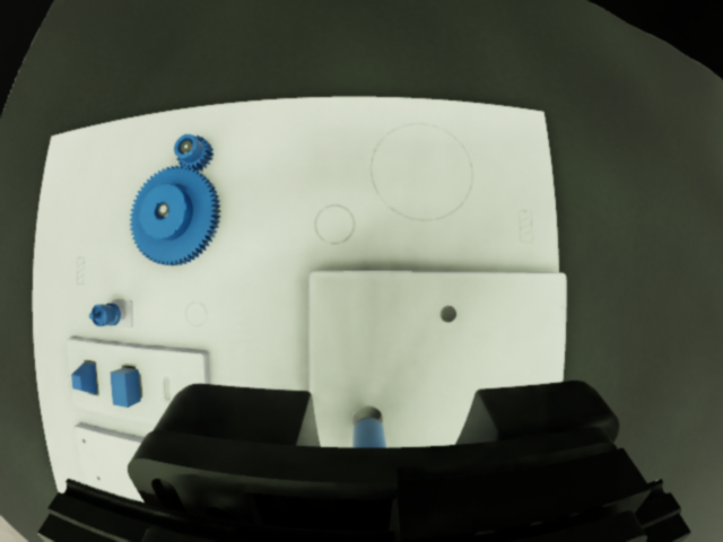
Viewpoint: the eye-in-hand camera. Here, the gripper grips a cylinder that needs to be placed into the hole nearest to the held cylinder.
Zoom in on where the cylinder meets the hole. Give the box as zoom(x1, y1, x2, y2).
zoom(320, 360, 440, 480)
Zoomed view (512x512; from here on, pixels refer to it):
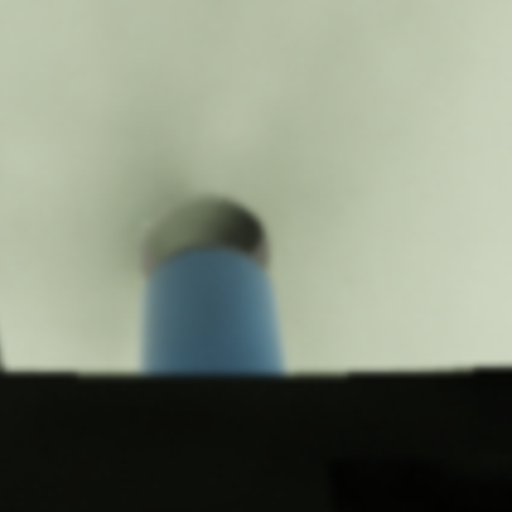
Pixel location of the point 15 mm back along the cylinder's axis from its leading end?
(211, 362)
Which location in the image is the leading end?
(208, 300)
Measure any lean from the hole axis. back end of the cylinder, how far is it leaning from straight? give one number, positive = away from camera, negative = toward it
+7°
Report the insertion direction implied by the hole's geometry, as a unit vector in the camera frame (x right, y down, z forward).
[0.00, 0.05, 1.00]
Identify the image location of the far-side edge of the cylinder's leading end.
(211, 357)
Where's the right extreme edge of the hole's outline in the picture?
(269, 251)
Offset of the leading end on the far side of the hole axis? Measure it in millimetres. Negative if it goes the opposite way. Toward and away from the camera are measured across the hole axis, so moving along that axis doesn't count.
-0.2
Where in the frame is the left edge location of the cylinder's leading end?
(140, 302)
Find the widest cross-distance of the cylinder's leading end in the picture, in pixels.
136 px
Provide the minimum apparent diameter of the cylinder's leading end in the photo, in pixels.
115 px
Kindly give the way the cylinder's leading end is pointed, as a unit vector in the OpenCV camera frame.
[0.00, -0.06, 1.00]
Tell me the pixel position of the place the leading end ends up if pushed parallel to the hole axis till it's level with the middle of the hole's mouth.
(206, 253)
